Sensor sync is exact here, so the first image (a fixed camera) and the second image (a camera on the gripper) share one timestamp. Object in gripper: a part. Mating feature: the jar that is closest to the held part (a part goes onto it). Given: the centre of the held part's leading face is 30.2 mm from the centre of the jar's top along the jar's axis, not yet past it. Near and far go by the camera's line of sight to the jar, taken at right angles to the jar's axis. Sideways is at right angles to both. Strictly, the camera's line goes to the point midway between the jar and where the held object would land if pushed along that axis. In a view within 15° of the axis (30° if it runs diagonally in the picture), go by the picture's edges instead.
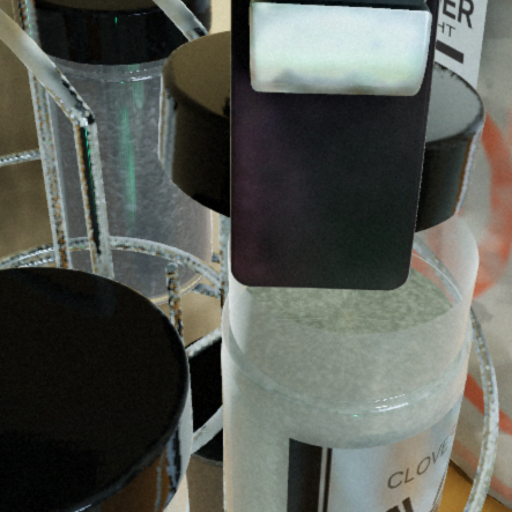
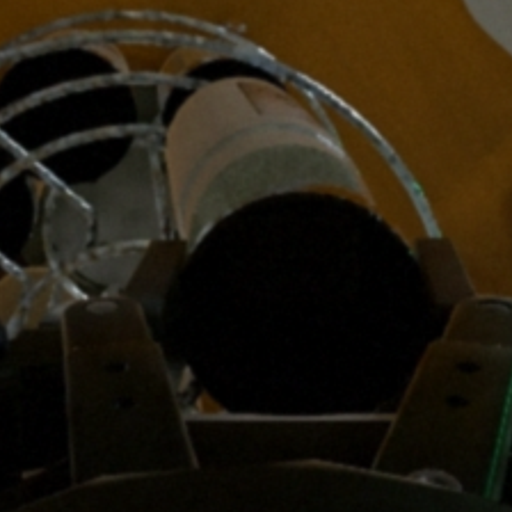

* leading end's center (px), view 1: [316, 162]
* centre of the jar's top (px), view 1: [348, 312]
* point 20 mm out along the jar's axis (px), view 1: [358, 217]
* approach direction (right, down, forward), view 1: [-0.08, 0.77, 0.64]
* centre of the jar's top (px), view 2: [275, 219]
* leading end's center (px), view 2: [301, 297]
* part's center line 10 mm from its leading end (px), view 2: [301, 313]
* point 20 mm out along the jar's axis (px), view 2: [290, 246]
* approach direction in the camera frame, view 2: [-0.18, -0.27, 0.95]
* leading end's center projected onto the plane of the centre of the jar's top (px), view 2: [277, 248]
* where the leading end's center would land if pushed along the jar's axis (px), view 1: [307, 311]

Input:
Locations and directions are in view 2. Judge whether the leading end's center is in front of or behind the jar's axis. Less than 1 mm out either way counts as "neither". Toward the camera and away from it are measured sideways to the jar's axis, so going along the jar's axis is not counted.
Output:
behind

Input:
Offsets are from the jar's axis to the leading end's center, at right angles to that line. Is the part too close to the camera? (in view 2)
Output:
No.

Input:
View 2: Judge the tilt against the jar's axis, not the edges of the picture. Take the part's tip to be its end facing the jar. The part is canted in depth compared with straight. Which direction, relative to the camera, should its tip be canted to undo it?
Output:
Toward the camera

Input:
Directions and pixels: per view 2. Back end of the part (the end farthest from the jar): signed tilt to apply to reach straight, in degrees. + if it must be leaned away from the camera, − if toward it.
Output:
8°

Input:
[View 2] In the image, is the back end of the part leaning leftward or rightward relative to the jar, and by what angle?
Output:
Leftward, 7°

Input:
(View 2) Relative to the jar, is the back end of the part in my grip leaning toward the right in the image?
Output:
No

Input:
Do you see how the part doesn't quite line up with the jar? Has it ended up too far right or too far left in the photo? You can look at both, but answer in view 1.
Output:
It's ended up too far left.

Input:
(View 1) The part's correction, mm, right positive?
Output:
6.8 mm
